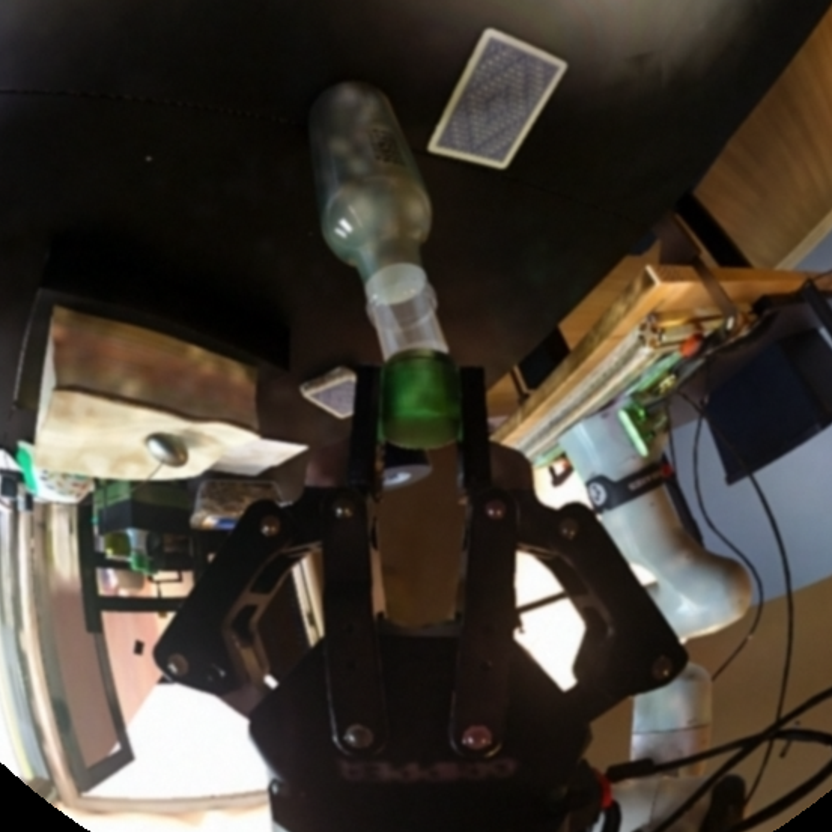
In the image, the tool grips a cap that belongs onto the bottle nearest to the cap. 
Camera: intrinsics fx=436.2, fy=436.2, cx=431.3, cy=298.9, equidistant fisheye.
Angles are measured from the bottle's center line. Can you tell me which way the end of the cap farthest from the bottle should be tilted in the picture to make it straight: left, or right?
Right

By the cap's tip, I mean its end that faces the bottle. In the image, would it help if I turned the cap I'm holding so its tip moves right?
No

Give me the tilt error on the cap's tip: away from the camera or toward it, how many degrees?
Away from the camera, 10.4°

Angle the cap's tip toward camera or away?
toward

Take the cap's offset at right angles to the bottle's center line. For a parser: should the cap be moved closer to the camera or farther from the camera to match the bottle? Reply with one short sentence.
It should be moved closer to the camera.
